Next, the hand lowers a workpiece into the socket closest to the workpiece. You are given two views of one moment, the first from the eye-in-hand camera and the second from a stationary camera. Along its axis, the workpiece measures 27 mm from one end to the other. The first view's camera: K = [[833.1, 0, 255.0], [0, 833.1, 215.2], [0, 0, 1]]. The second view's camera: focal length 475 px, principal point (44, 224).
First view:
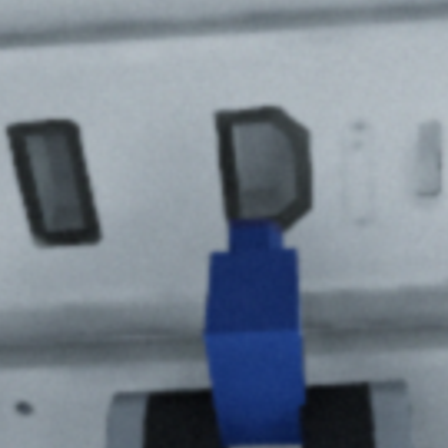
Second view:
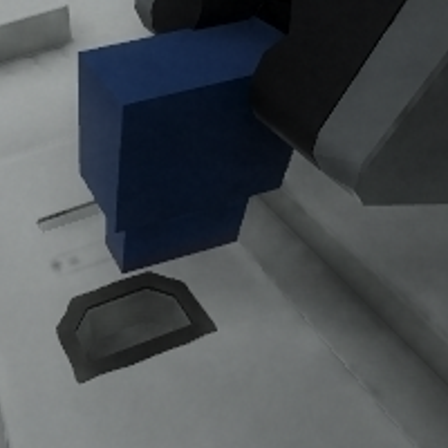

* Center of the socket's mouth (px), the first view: (265, 173)
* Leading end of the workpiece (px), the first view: (259, 262)
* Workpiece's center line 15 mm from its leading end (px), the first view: (259, 329)
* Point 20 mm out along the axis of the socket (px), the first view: (263, 233)
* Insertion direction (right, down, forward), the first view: [0.02, -0.50, 0.87]
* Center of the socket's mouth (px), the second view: (128, 318)
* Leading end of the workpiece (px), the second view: (166, 238)
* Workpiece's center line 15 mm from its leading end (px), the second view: (180, 149)
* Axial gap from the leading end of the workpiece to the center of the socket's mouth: 18.6 mm
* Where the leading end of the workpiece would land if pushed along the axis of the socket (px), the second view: (164, 311)
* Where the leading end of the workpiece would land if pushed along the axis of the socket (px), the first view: (261, 204)

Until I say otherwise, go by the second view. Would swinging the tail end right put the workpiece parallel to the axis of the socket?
No

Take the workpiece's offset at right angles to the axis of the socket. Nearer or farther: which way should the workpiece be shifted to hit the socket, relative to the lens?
Nearer

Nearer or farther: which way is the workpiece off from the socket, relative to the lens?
Farther

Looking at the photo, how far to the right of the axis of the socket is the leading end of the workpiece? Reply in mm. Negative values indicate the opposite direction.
5.9

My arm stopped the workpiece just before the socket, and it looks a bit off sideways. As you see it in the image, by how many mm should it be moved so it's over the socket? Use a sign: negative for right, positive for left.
+5.9 mm

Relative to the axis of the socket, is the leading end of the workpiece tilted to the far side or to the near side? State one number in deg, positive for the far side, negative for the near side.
-3

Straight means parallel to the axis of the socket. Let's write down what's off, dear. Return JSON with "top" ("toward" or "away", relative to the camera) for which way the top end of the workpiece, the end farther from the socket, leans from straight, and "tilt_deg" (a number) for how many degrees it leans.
{"top": "away", "tilt_deg": 3}
